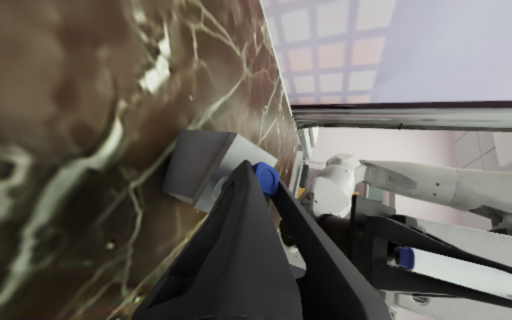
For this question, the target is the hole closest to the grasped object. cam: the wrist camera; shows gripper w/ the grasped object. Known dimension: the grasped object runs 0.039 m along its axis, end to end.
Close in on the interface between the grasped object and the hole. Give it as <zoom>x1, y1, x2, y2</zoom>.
<zoom>180, 150, 310, 280</zoom>
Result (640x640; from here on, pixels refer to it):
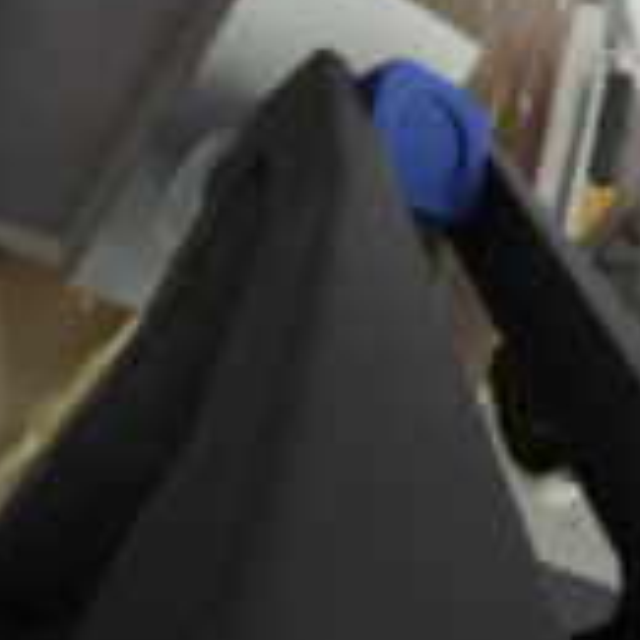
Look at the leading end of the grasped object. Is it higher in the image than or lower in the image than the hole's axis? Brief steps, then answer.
Leading end at (253, 202), hole at (240, 204)
Gap along the axis ≈ 7.2 mm
Pushed straight in, it lands at (242, 185)
Its miss has a component of 18.5 px toward the top of the picture
Scale that way ≈ 6.42 px/mm
Offset = 18.5 / 6.42 = 2.9 mm
=> Higher
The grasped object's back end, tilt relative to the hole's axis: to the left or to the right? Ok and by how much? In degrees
Right, 18°
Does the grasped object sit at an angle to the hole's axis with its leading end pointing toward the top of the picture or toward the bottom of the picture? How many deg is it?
Down, 26°
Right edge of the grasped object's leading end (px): (301, 197)
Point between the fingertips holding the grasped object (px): (363, 102)
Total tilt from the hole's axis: 32°
